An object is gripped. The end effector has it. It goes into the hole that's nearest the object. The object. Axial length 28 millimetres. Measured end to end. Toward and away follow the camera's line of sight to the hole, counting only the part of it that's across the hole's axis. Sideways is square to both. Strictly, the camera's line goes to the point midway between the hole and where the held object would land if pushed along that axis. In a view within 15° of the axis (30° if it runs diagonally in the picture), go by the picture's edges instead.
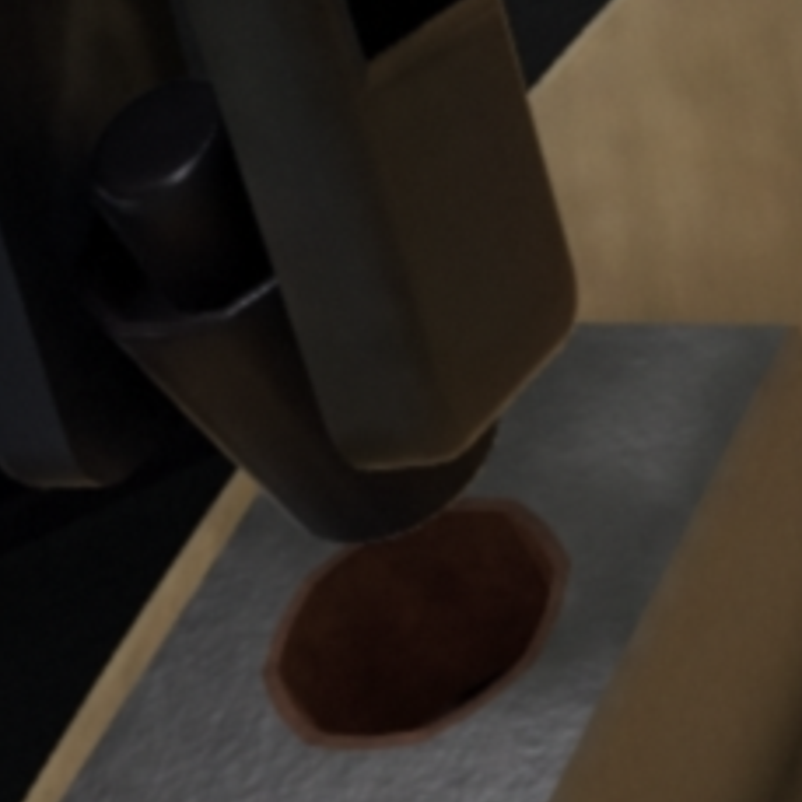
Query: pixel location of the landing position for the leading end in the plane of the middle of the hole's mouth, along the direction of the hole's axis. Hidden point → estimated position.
(485, 599)
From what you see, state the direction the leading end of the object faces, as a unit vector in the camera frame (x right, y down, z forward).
[0.37, 0.53, 0.76]
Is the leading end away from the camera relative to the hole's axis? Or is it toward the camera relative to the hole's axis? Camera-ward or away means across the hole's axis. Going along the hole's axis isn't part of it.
toward
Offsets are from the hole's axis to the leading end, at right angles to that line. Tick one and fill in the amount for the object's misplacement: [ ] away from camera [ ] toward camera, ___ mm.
Toward camera, 2.3 mm
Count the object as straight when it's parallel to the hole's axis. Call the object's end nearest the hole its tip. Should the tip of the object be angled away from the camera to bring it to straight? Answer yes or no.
no
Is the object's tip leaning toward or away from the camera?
It's leaning away from the camera.
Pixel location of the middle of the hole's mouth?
(414, 619)
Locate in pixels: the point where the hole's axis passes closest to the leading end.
(313, 465)
